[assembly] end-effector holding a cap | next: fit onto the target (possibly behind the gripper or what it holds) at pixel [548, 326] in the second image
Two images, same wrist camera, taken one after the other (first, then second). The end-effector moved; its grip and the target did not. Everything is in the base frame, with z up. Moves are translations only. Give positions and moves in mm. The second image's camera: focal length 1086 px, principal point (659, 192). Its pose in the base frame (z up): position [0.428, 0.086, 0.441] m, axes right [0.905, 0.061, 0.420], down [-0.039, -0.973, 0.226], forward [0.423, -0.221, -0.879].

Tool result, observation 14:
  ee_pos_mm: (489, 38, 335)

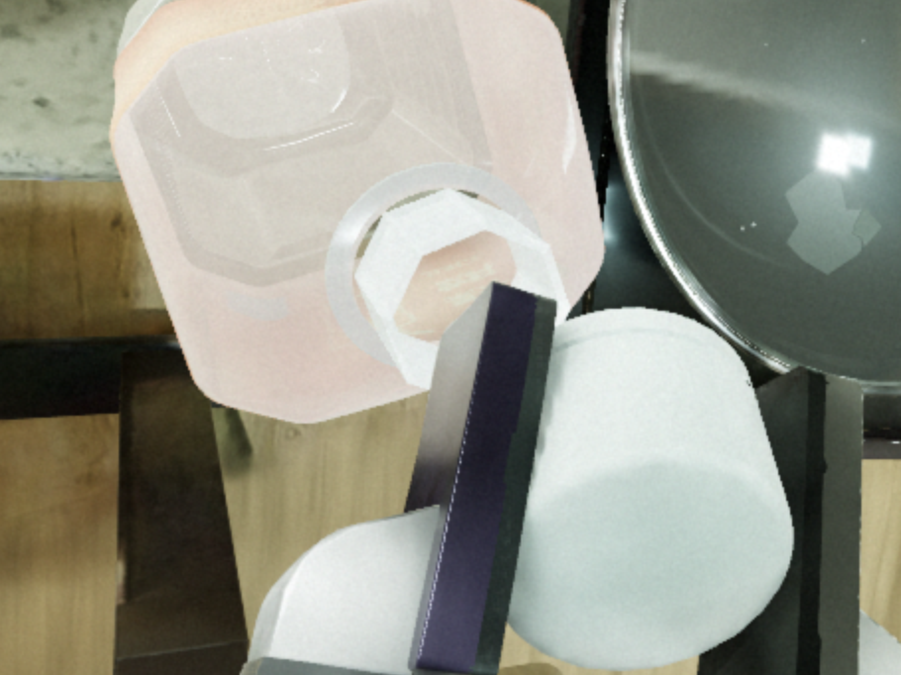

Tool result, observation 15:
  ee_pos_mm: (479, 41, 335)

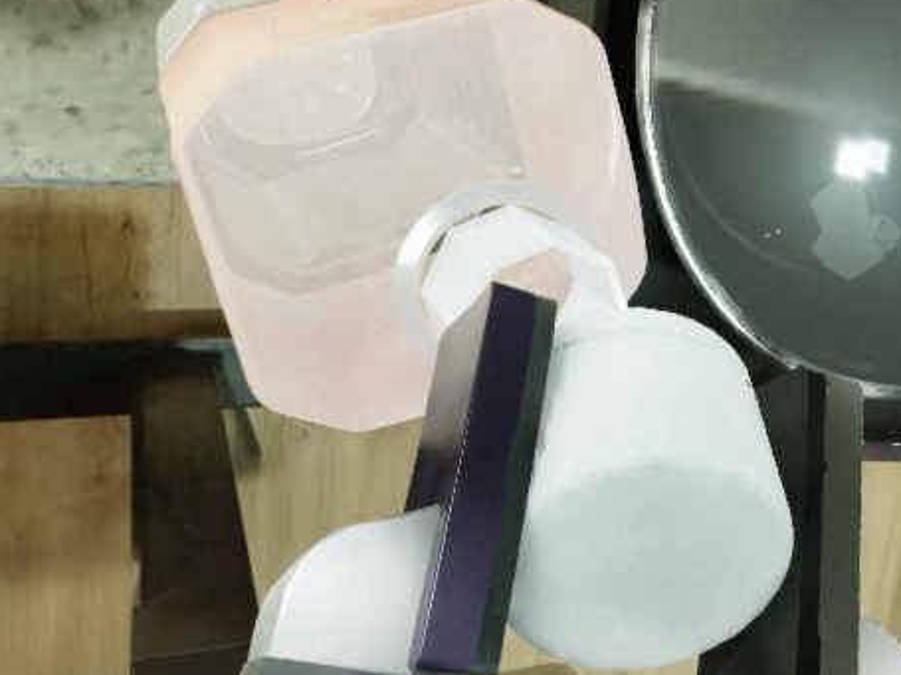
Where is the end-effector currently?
(479, 41, 335)
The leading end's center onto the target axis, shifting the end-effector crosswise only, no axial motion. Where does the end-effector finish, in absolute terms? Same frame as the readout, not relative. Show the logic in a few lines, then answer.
Now at (479, 41, 335)
Move by (2, 0, 0)
x: 479 + 2 = 481
y: 41 + 0 = 41
z: 335 + 0 = 335
Answer: (481, 41, 335)
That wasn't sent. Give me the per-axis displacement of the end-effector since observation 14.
(-10, 3, 0)
